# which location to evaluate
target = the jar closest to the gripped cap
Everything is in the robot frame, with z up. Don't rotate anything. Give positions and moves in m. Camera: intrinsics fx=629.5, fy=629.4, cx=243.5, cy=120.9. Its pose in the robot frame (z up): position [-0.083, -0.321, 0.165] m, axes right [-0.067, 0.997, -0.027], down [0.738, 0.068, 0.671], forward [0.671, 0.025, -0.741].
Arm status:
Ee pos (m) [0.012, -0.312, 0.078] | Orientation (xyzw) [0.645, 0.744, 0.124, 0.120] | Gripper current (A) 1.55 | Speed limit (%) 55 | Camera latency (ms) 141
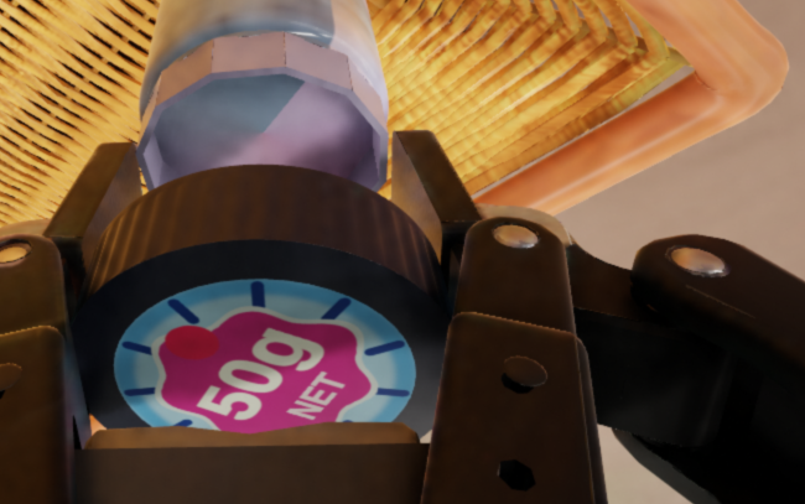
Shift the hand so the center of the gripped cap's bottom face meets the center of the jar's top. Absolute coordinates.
[0.012, -0.312, 0.051]
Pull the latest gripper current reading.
1.55 A
